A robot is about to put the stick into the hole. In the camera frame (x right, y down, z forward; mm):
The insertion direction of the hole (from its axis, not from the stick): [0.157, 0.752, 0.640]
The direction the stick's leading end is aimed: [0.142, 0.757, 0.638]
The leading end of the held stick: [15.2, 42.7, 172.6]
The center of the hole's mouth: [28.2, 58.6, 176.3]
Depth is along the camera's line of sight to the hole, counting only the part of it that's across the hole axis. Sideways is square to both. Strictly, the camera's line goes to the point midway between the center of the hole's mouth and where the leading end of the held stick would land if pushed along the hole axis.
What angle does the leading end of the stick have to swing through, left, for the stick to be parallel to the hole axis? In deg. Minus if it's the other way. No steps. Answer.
-1
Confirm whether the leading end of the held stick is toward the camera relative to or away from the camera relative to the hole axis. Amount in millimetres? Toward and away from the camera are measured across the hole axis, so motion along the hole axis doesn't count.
away, 8 mm
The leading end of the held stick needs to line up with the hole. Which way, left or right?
right
